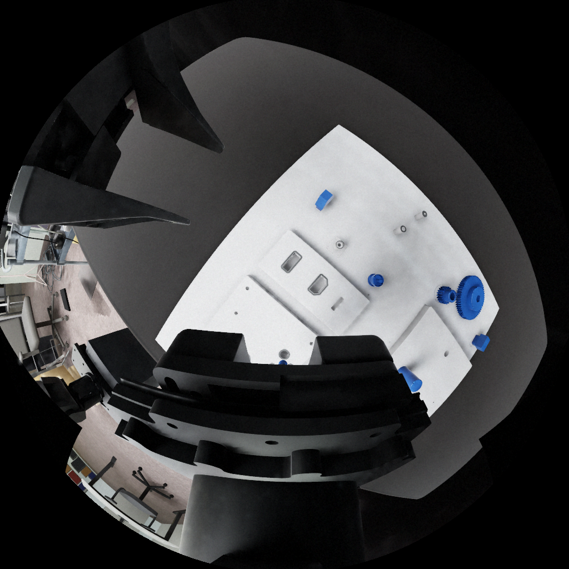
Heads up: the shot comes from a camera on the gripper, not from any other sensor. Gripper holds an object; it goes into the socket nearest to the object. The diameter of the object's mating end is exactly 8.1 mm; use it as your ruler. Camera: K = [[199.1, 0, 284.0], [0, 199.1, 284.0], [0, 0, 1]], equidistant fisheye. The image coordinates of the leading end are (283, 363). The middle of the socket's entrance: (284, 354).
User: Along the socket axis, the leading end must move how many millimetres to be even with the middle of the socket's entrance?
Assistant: Can't tell exactly at this size: about 27 to 50 mm. A closer look would settle it.
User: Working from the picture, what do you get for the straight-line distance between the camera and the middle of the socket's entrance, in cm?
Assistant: 22.2 cm
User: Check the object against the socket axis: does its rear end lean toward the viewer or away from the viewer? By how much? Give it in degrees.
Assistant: Hard to tell from this view: somewhere between 43.0 degrees toward and 38.0 degrees away. I'd look again from closer, or from another side.
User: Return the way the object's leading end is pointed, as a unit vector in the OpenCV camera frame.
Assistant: [0.06, 0.09, 0.99]
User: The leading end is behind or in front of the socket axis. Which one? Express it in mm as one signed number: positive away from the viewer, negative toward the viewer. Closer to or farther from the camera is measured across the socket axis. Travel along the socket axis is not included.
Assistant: -5.1
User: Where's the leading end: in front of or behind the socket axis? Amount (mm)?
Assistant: In front, 5.1 mm
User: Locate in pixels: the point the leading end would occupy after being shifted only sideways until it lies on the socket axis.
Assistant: (281, 368)
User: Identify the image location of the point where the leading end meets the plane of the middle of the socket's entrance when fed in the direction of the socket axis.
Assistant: (285, 350)
